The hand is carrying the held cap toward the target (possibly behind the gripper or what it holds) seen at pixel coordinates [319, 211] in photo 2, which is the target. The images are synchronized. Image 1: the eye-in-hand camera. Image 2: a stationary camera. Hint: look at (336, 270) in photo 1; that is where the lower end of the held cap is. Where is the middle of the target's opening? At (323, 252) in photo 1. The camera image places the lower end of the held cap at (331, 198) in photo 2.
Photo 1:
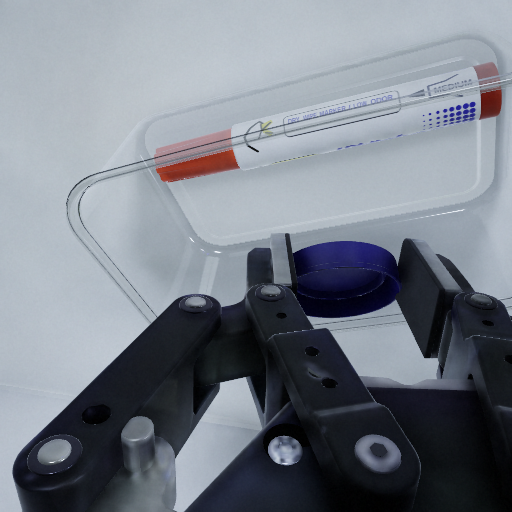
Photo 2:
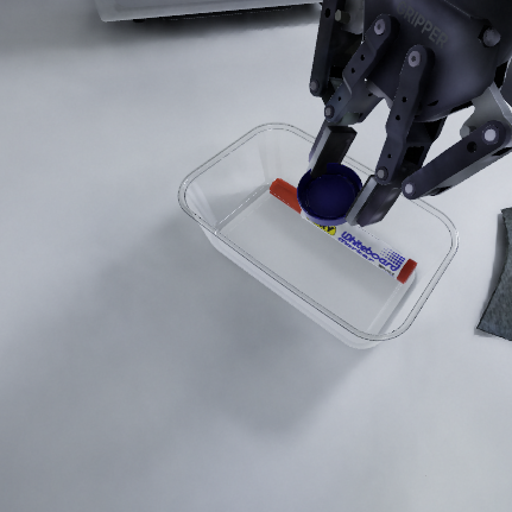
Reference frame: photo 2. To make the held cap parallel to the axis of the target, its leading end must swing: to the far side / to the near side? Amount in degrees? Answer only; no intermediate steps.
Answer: near side, 10°
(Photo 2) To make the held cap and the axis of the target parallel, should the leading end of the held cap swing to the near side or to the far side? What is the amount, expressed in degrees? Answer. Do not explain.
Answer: near side, 10°
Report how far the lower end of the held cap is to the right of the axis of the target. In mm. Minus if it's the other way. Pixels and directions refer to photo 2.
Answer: 6.7
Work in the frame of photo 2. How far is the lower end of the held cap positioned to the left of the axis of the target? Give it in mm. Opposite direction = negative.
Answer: -6.7
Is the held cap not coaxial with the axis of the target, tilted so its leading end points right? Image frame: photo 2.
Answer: yes
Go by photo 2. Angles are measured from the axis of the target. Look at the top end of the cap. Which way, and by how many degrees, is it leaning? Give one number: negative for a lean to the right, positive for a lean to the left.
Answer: +8°
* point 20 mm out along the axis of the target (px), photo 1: (325, 294)
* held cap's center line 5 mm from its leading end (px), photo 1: (337, 283)
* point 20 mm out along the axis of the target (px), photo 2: (321, 191)
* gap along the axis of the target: 13.5 mm
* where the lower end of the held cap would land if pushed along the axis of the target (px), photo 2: (329, 210)
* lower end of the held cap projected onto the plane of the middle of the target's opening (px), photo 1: (334, 242)
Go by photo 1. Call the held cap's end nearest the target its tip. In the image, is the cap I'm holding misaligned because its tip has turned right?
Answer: No
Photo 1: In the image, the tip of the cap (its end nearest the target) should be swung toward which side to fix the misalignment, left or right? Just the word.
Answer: right
